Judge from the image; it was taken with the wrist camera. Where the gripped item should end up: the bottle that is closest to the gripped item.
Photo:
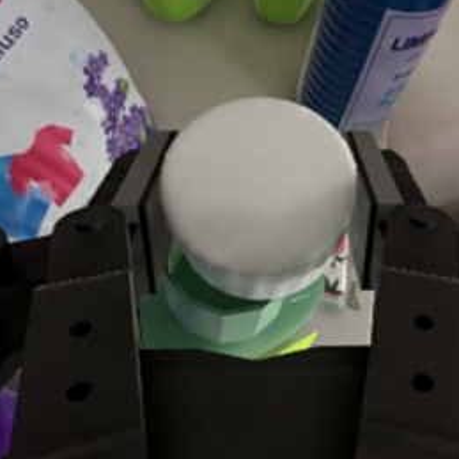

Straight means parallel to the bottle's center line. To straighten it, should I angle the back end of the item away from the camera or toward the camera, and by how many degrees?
Away from the camera, 11 degrees

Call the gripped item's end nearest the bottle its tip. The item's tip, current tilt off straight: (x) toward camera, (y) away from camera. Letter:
y

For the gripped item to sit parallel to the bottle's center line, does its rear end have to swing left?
no

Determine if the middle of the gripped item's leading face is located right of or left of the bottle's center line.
right

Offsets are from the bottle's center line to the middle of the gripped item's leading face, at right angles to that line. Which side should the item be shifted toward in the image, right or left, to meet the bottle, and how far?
Left, 7.0 mm

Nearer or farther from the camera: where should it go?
nearer

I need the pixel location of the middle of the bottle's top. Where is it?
[231, 245]

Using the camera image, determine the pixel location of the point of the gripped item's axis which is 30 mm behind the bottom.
[261, 183]

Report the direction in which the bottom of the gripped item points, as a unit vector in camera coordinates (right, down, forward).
[-0.06, 0.40, 0.92]

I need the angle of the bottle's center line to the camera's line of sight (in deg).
23°

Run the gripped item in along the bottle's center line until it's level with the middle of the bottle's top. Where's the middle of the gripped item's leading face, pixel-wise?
[259, 230]

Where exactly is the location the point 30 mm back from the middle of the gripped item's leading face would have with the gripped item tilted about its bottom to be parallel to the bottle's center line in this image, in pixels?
[274, 161]

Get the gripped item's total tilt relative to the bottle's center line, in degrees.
12°
